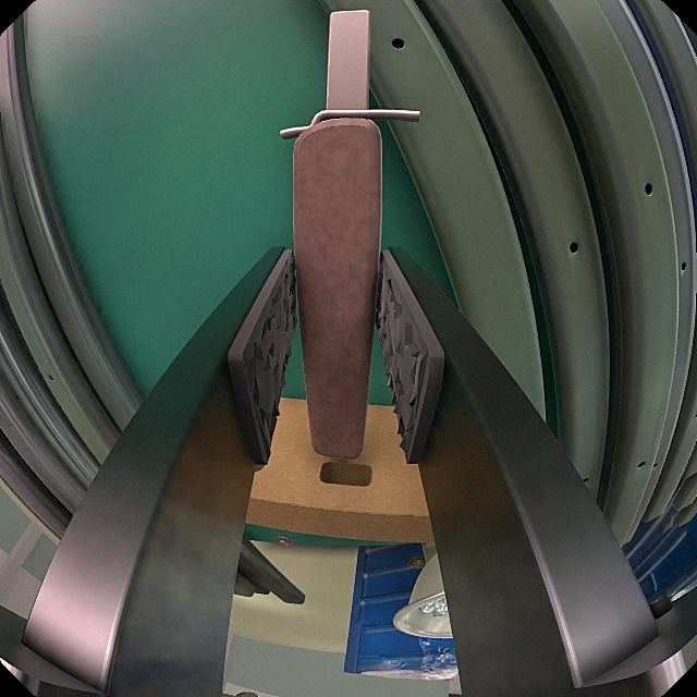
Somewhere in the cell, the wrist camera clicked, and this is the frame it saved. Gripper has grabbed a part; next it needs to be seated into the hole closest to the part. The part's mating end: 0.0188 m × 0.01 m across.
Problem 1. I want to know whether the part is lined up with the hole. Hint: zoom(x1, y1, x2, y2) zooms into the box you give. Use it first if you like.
zoom(220, 250, 470, 500)
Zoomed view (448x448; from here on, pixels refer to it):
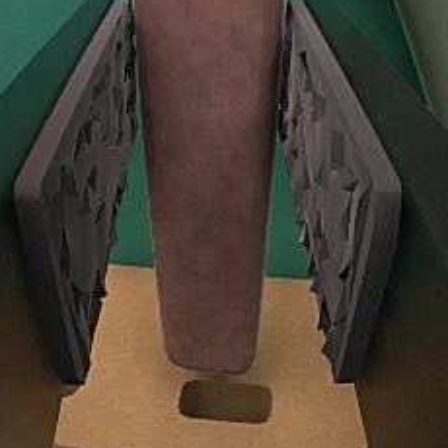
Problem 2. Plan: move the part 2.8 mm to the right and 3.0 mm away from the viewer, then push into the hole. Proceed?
Not yet. That move goes the wrong way. Twist the part 4° anticlockwise, as seen from its rear end. Shift the part 2.8 mm to the right and 3.0 mm toward the viewer. Then guide it straight in.
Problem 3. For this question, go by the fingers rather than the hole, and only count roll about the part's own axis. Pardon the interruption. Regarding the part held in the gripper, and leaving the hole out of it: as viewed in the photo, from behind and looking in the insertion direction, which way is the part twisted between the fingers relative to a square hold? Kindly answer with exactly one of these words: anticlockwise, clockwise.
clockwise
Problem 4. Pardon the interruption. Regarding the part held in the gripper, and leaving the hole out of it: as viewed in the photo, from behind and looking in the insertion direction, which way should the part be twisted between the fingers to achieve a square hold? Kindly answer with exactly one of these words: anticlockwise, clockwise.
anticlockwise
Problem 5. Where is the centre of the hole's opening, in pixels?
(225, 401)
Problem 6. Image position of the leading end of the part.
(211, 360)
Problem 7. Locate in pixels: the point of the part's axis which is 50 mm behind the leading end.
(211, 127)
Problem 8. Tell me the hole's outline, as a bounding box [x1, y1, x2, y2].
[177, 379, 272, 424]
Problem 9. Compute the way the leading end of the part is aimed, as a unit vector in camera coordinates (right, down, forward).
[-0.02, 0.89, 0.46]
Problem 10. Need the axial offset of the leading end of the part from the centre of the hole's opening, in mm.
9.6 mm
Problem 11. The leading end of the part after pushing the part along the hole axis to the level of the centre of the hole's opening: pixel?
(212, 390)
